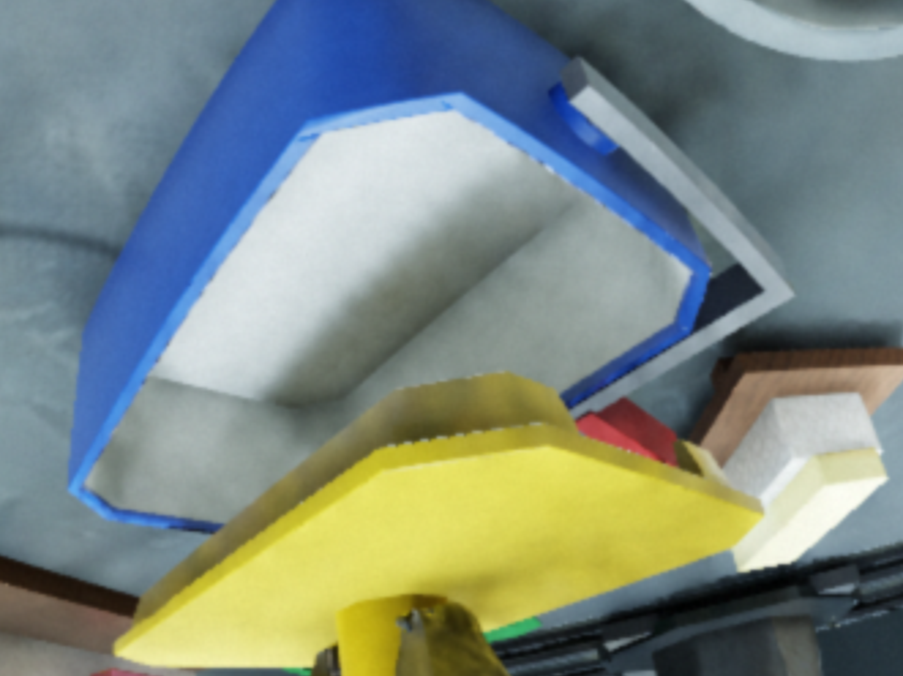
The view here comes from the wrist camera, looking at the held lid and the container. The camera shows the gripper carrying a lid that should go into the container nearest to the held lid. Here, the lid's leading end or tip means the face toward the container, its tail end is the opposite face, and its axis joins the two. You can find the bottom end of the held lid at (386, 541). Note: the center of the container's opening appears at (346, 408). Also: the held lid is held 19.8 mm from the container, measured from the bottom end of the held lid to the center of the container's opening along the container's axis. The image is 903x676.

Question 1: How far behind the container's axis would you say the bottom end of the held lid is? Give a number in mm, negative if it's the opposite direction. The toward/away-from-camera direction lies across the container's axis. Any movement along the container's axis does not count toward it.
+15.8
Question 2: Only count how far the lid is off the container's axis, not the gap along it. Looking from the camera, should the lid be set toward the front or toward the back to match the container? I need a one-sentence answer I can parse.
It should be set toward the front.
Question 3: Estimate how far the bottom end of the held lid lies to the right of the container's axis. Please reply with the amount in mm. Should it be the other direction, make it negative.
+4.3
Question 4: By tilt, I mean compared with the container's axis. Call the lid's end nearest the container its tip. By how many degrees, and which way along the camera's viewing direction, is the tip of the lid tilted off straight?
3.1° toward the camera
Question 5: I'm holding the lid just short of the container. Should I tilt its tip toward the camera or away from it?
Away from the camera.
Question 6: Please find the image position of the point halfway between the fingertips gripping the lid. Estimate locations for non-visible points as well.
(394, 616)
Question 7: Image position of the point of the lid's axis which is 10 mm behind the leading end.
(392, 593)
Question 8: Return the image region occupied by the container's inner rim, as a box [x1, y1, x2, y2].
[68, 68, 728, 548]
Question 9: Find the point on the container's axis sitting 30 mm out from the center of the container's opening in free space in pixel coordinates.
(364, 567)
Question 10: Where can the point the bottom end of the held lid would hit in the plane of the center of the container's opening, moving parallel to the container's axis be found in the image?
(374, 448)
